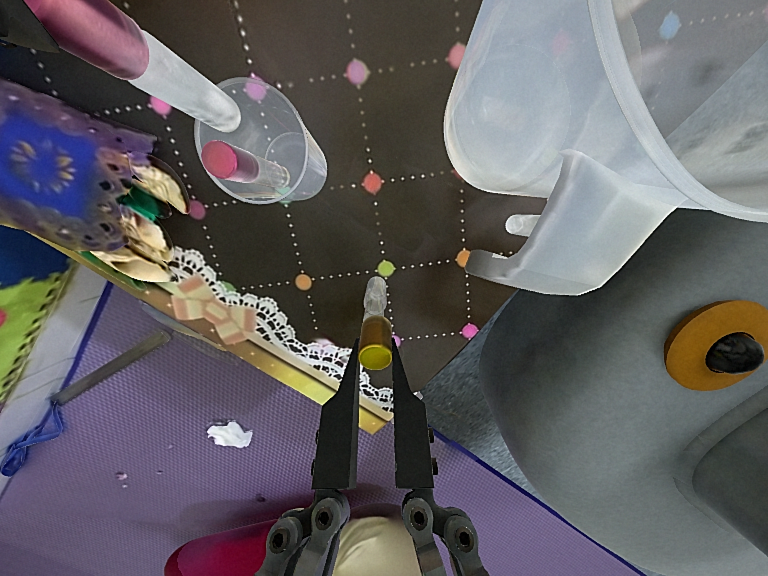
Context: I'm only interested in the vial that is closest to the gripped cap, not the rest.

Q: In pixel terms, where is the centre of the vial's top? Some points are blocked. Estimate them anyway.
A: [373, 320]
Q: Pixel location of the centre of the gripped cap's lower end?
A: [376, 327]
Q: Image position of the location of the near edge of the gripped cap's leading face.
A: [377, 315]
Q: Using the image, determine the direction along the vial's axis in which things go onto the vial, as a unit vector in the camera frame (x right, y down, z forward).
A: [-0.01, -0.30, 0.95]
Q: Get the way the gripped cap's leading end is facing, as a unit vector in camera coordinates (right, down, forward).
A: [0.00, -0.49, 0.87]
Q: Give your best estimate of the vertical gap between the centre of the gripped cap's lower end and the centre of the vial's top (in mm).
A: 10.3 mm
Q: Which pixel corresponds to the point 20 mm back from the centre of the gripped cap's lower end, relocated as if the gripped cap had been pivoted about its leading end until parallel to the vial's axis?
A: [375, 346]
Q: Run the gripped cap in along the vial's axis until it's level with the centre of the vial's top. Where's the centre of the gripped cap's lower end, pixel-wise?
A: [377, 319]
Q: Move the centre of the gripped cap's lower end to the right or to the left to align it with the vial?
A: Left
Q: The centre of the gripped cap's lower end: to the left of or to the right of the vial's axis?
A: Right
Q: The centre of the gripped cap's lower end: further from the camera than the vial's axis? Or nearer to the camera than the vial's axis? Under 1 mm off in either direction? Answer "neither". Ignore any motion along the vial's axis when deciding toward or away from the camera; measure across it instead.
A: neither
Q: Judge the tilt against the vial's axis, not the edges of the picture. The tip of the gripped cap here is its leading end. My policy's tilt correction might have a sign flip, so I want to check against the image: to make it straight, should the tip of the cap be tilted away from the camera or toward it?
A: The tip should be tilted away from the camera.
